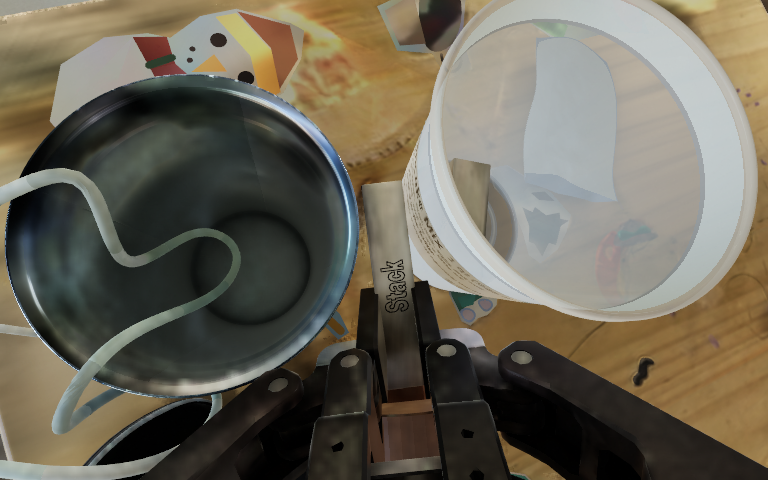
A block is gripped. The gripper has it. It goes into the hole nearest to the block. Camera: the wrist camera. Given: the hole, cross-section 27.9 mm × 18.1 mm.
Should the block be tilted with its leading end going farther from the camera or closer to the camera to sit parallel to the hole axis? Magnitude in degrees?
closer, 10.7 deg
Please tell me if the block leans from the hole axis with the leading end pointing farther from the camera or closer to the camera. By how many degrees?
farther, 10.7 deg
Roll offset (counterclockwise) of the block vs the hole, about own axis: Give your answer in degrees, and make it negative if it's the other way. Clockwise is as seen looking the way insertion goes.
-3.0
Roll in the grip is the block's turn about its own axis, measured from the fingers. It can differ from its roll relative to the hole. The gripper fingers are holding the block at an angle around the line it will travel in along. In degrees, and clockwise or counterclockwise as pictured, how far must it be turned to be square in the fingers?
4.7 degrees, clockwise
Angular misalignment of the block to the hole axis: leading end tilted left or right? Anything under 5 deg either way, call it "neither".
neither
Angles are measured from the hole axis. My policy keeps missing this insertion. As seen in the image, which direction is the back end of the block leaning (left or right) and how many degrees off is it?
Left, 2.4 degrees
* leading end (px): (404, 375)
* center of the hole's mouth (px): (405, 392)
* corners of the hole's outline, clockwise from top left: (380, 387), (422, 383), (435, 398), (385, 403)
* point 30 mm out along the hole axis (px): (399, 314)
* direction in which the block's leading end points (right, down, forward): [0.12, 0.99, 0.03]
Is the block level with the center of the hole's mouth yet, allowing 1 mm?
no
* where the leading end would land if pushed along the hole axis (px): (405, 392)
